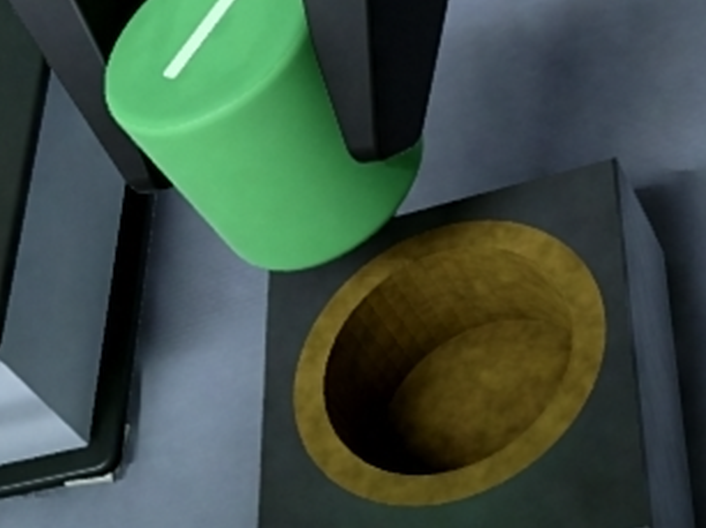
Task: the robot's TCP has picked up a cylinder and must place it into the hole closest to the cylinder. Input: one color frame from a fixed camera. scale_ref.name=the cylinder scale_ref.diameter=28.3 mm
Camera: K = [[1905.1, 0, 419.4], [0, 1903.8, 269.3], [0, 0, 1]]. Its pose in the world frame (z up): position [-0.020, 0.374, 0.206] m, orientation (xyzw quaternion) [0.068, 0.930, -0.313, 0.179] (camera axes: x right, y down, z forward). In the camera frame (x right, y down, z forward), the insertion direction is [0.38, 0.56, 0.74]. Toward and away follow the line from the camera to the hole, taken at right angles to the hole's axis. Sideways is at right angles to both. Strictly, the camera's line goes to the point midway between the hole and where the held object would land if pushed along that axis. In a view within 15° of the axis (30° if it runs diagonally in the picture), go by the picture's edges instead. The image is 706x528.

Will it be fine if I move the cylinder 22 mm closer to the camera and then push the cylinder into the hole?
Not yet. Swing the cylinder's back end 3 degrees right and 5 degrees closer to the camera, pivoting on its leading end. Then make that move, and guide it straight in.

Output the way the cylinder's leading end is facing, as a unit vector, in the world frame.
[-0.09, 0.05, -1.00]

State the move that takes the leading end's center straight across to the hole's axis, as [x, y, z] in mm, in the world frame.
[-9.5, 19.3, 0.0]

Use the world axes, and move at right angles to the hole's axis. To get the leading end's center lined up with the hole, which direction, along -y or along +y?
+y

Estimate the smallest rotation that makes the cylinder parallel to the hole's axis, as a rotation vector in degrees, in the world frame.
[-3, -5, 0]

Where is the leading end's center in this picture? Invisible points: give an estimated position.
(326, 181)

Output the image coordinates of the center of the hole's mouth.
(445, 356)

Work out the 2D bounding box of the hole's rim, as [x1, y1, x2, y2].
[323, 246, 572, 475]

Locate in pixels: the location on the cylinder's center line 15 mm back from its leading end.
(264, 105)

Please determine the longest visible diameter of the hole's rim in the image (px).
268

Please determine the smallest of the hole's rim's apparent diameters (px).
206

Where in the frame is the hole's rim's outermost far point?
(389, 275)

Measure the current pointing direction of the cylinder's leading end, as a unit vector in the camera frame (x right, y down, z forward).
[0.46, 0.57, 0.68]

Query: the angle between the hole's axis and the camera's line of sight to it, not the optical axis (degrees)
40

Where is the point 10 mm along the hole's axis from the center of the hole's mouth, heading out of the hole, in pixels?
(414, 312)

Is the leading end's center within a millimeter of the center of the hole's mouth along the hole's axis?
no

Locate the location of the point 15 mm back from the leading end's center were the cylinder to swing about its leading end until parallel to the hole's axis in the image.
(273, 106)

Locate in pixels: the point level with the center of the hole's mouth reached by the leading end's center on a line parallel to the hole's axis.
(374, 250)

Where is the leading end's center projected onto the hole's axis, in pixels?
(398, 288)

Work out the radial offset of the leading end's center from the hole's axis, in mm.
22
